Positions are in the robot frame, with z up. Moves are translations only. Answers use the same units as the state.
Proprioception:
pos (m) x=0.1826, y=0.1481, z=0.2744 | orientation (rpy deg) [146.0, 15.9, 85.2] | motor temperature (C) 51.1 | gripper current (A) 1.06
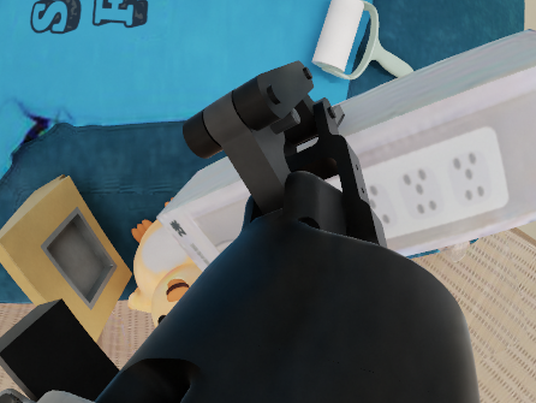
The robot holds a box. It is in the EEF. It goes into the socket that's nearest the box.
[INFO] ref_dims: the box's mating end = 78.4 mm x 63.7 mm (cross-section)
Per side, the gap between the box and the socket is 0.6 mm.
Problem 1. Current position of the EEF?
x=0.1826, y=0.1481, z=0.2744
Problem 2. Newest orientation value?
[146.0, 15.9, 85.2]
